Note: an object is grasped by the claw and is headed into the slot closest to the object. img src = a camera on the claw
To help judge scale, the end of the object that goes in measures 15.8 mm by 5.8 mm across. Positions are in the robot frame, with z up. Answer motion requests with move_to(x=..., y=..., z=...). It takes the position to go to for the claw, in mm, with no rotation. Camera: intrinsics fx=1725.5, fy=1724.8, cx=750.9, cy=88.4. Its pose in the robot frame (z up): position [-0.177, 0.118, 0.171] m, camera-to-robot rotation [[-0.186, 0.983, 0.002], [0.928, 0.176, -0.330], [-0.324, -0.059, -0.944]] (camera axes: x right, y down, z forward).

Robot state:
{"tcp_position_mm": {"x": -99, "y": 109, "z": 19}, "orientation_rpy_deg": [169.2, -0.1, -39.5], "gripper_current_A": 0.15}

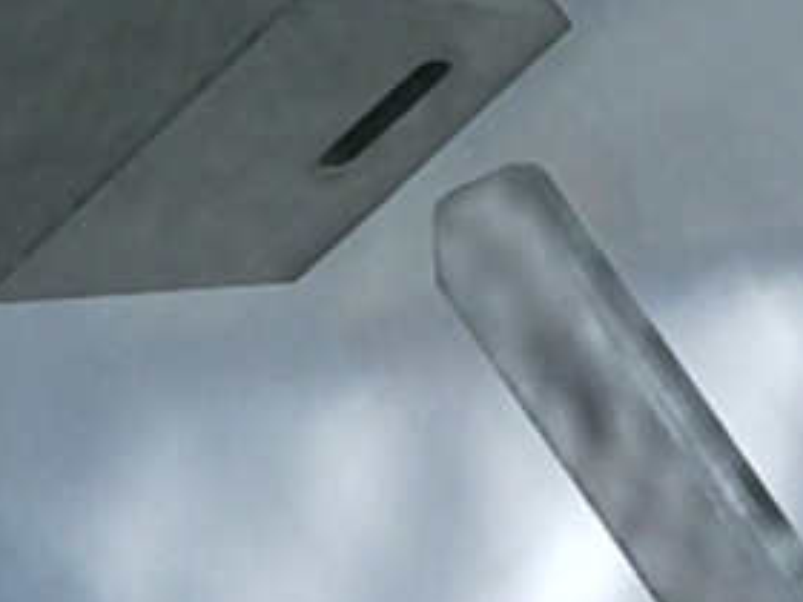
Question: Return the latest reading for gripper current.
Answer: 0.15 A
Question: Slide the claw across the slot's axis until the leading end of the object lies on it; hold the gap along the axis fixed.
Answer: move_to(x=-98, y=108, z=21)
